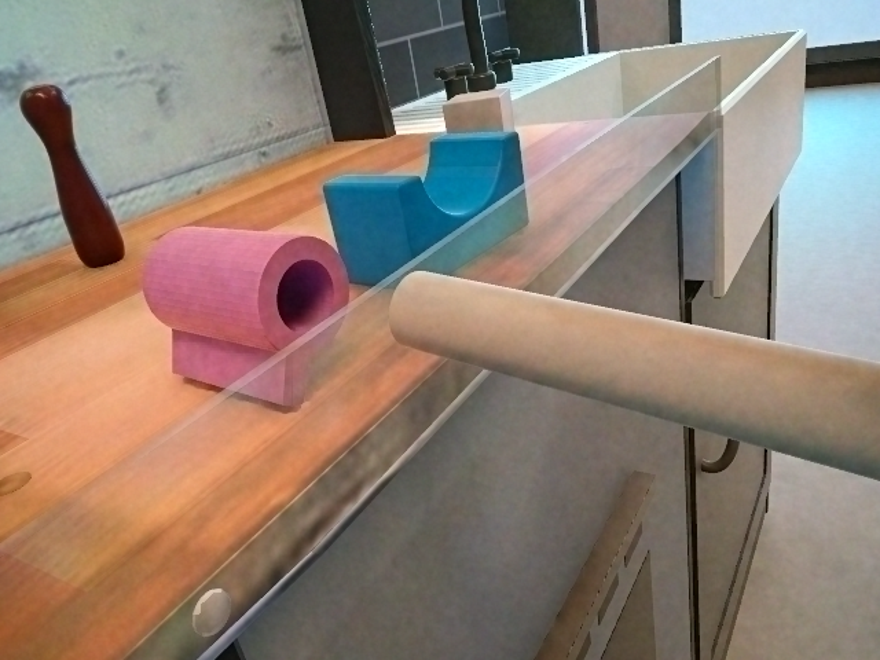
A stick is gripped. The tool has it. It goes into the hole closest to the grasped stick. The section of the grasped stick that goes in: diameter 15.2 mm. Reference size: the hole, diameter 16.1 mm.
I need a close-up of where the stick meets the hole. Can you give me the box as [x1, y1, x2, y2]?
[220, 40, 730, 550]
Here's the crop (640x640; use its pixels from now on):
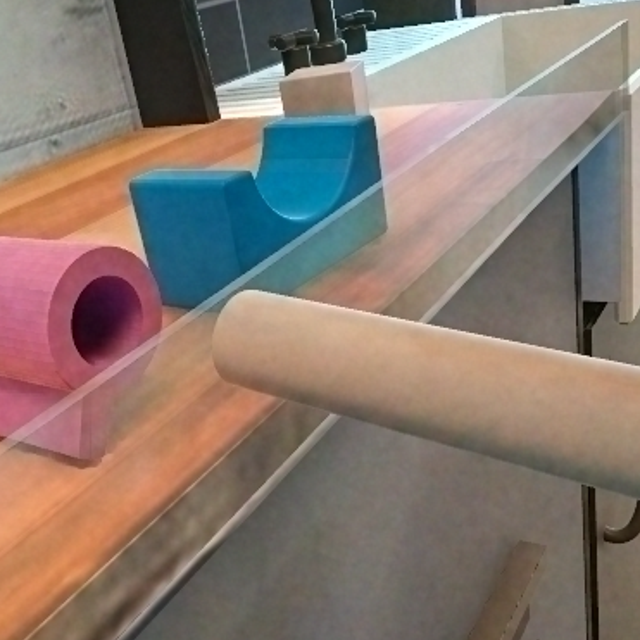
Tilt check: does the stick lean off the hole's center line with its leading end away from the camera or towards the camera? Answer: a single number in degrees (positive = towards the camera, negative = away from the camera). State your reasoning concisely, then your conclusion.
If it were straight, the stick would be seen about 51° from end-on
It's seen about 52° from end-on
Its tail end leans 52 - 51 = 1° away from the camera, so its leading end points towards the camera
Answer: +1
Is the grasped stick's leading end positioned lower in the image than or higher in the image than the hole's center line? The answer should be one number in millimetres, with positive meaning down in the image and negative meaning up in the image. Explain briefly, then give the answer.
Leading end at (242, 337), hole at (108, 322)
Gap along the axis ≈ 27.6 mm
Pushed straight in, it lands at (119, 319)
Its miss has a component of 3.9 px up in the image
Scale that way ≈ 5.83 px/mm
Offset = 3.9 / 5.83 = 0.7 mm
Answer: -0.7
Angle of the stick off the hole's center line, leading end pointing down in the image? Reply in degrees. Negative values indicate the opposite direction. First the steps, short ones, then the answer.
Leading end at (242, 337)
50 mm back along its center line: (557, 413)
If it were straight, that would be at (560, 383)
The difference has a component of 30.4 px down in the image
At about 8.25 px/mm, that's 30.4 / 8.25 = 3.7 mm
Its tail end leans asin(3.7 / 50) = 4° that way, so its leading end points up in the image
Answer: -4
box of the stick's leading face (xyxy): [209, 289, 272, 384]
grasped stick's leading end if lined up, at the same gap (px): (231, 340)
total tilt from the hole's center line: 4°
